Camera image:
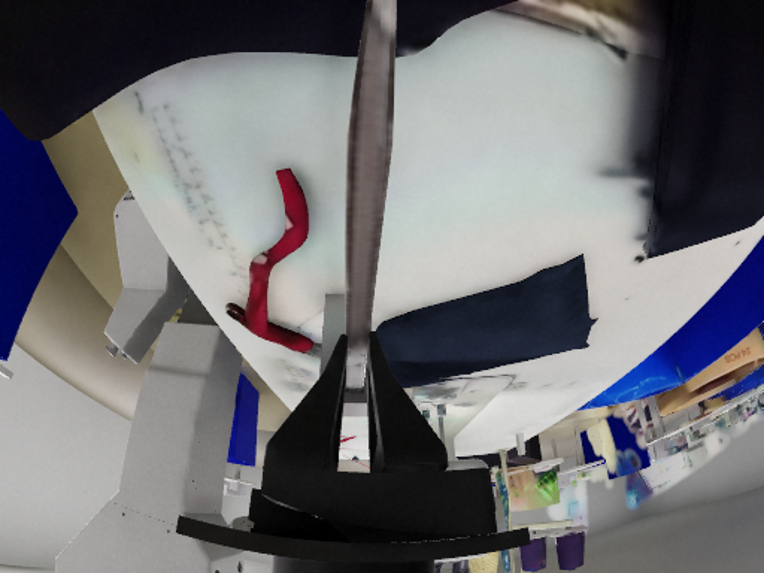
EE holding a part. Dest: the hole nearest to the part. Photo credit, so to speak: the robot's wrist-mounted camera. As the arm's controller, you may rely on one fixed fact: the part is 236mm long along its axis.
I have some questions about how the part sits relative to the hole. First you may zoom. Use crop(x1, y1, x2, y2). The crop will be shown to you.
crop(280, 300, 430, 450)
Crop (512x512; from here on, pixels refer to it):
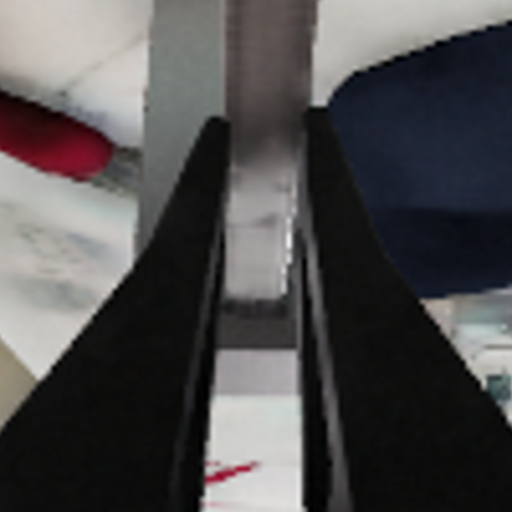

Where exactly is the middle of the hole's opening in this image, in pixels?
(255, 308)

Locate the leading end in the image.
(256, 294)

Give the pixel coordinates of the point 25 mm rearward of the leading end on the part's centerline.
(258, 249)

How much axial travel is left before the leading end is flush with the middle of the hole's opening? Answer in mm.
Hard to tell at this size: roughly 0 to 21 mm. A closer look would help.

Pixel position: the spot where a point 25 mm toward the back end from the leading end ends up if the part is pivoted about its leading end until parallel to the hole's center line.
(256, 246)

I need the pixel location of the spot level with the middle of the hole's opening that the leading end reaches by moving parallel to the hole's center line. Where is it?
(256, 298)

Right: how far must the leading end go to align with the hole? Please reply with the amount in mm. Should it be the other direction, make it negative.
0

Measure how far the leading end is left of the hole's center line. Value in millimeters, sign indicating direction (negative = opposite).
0

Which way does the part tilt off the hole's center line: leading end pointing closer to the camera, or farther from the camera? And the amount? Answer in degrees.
1° farther

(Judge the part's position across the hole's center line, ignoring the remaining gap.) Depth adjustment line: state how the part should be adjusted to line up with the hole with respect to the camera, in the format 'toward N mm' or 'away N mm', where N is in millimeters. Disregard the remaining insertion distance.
toward 2 mm

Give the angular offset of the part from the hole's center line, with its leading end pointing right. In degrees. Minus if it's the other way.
-1
